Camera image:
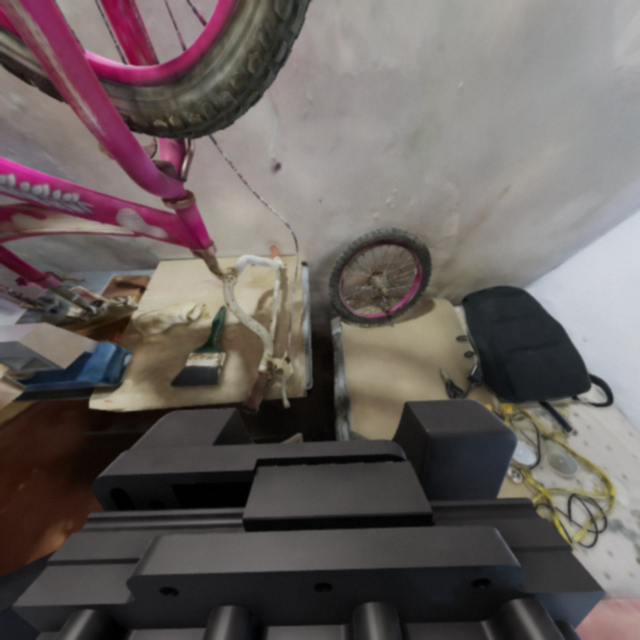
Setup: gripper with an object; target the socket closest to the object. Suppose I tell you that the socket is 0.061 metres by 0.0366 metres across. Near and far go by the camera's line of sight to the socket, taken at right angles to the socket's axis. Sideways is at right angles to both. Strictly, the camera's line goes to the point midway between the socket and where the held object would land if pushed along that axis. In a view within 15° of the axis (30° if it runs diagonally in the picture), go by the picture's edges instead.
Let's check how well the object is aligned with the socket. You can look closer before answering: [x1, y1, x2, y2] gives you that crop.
[0, 330, 100, 430]
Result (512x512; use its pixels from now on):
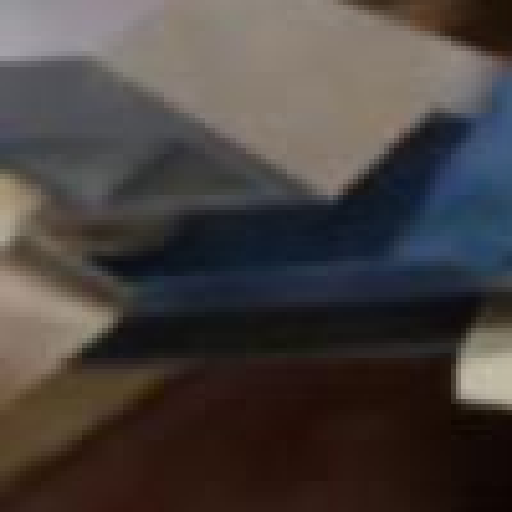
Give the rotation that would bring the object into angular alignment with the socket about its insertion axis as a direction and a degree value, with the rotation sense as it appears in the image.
clockwise 6 deg
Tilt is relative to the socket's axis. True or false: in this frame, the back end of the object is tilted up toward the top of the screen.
True
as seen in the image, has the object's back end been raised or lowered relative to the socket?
it's been raised.
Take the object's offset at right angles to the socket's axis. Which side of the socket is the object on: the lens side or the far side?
the lens side
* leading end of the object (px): [48, 254]
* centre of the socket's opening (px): [132, 167]
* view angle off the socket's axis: 68 deg
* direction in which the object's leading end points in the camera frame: [-0.08, -0.59, 0.81]
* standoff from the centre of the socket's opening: 36 mm
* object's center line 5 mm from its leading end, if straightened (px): [30, 268]
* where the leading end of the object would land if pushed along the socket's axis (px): [167, 162]
